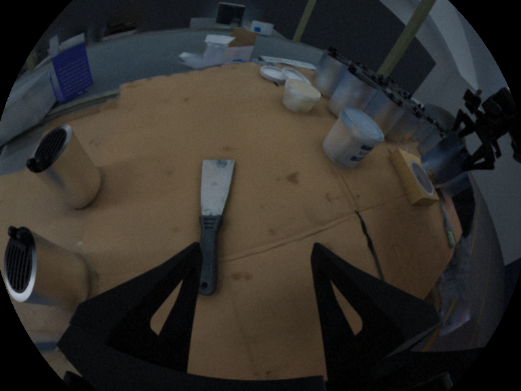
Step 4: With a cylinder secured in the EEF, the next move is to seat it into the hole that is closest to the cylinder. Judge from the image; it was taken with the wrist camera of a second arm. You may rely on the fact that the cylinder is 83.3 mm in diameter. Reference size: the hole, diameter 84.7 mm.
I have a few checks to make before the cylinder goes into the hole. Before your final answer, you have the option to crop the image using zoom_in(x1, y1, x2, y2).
zoom_in(380, 120, 480, 220)
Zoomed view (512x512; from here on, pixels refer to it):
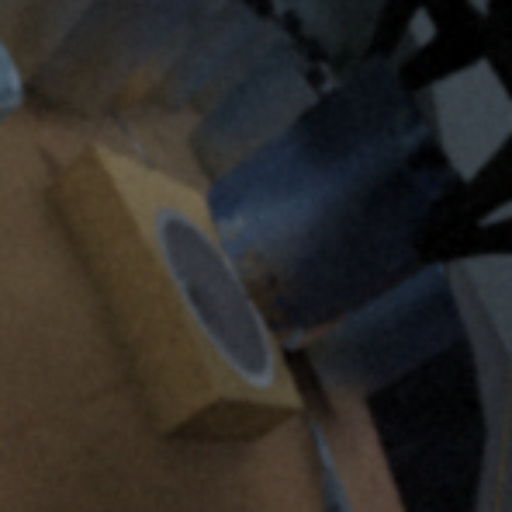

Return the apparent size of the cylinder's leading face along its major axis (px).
185 px

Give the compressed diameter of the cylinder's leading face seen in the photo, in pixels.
40 px

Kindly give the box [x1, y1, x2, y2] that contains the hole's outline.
[163, 219, 266, 374]

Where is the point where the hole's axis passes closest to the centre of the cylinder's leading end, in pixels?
[256, 262]

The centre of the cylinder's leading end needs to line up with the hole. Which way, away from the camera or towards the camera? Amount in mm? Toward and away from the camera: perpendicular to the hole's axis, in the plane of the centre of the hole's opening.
Unclear from this view: somewhere between 2 mm away and 27 mm away. A closer look or another angle would help.

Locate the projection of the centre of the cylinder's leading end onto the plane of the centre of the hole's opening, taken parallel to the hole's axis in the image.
[215, 297]

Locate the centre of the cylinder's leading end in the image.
[255, 266]

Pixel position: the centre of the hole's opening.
[217, 294]

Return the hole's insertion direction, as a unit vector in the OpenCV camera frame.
[-0.25, 0.49, 0.83]

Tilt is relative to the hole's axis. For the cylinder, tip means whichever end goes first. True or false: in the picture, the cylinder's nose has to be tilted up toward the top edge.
False

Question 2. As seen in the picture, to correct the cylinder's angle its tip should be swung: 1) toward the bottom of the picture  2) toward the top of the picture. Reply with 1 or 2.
1

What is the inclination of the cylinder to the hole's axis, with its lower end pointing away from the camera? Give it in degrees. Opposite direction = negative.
-1

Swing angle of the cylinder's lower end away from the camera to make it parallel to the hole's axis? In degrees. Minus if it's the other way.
1

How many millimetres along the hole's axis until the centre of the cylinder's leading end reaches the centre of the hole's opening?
26 mm

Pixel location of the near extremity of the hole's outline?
[196, 311]
